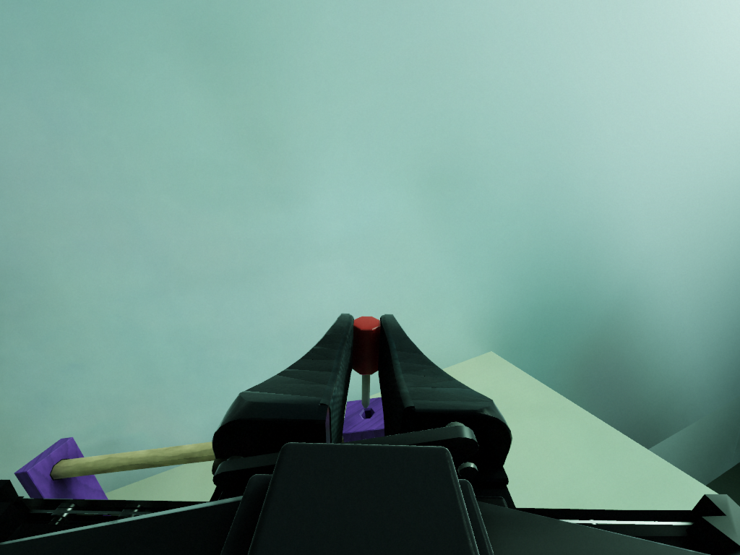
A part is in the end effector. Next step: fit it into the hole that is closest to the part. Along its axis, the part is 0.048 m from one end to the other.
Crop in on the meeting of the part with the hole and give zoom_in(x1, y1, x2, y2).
zoom_in(300, 340, 400, 440)
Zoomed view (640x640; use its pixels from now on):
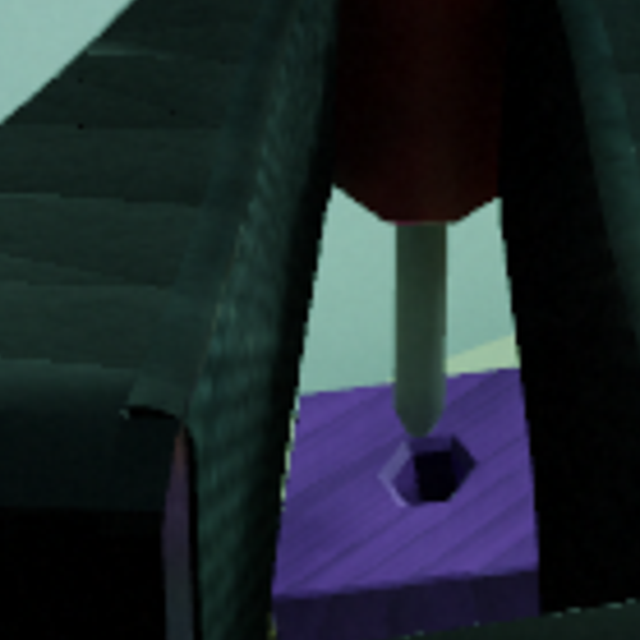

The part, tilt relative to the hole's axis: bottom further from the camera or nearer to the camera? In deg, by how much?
further, 6 deg

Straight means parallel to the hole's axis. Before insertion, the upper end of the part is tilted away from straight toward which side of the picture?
Right

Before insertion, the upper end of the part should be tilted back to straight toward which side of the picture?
Left

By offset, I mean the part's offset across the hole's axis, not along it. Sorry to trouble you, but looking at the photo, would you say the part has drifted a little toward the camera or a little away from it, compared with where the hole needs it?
toward

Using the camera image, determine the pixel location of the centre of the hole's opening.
(427, 469)

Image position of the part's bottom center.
(418, 429)

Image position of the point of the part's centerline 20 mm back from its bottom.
(421, 219)

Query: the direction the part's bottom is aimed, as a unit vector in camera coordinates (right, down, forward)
[-0.02, 0.95, 0.32]

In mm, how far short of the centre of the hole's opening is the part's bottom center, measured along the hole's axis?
6 mm

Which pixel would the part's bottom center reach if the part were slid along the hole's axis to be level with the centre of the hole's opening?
(432, 492)

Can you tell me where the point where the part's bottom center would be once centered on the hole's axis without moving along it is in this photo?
(414, 407)
